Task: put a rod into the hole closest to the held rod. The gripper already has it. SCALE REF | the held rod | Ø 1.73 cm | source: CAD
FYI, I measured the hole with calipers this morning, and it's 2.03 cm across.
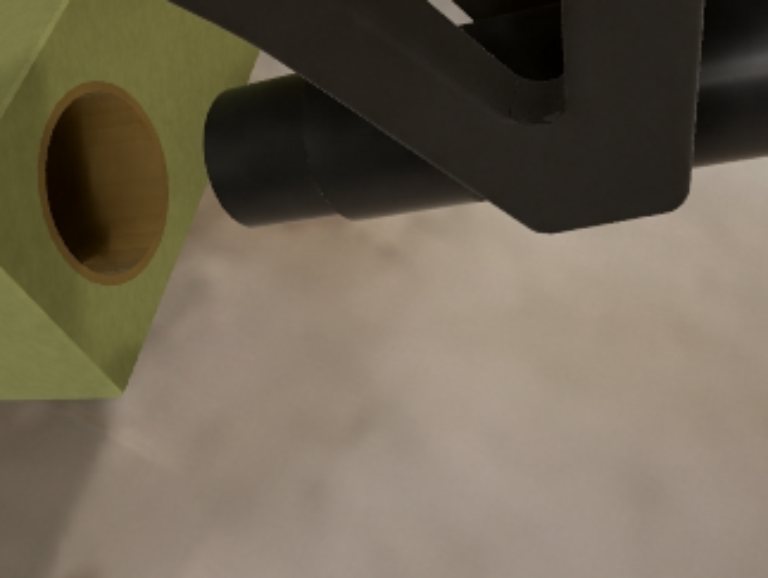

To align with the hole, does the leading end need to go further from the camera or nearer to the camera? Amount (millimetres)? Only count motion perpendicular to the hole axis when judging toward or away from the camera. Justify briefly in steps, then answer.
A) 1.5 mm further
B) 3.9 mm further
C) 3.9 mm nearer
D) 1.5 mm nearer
Leading end at [244, 157], hole at [108, 182]
Gap along the axis ≈ 15.4 mm
Pushed straight in, it lands at [128, 171]
Its miss has a component of 21.3 px further from the camera
Scale that way ≈ 5.53 px/mm
Offset = 21.3 / 5.53 = 3.9 mm
Final answer: C

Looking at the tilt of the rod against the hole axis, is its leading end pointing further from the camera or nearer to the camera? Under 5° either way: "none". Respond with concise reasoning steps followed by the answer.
Leading end at [244, 157]
50 mm back along its center line: [710, 66]
If it were straight, that would be at [718, 100]
The difference has a component of 3.0 px nearer to the camera
At about 1.57 px/mm, that's 3.0 / 1.57 = 1.9 mm
Its back end leans asin(1.9 / 50) = 2° that way, so its leading end points further from the camera
Final answer: none

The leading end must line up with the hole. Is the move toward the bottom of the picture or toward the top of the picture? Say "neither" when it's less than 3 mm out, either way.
neither

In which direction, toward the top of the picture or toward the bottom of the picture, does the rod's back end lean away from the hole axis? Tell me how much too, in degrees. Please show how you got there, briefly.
Leading end at [244, 157]
50 mm back along its center line: [710, 66]
If it were straight, that would be at [718, 100]
The difference has a component of 34.2 px toward the top of the picture
At about 11.16 px/mm, that's 34.2 / 11.16 = 3.1 mm
Its back end leans asin(3.1 / 50) = 4° that way, so its leading end points toward the bottom of the picture
Final answer: Up, 4°
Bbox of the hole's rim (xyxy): [45, 92, 162, 274]
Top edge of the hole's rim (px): [98, 90]
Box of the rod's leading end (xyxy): [202, 88, 283, 228]
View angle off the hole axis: 52°
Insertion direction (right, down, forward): [-0.90, 0.12, 0.41]
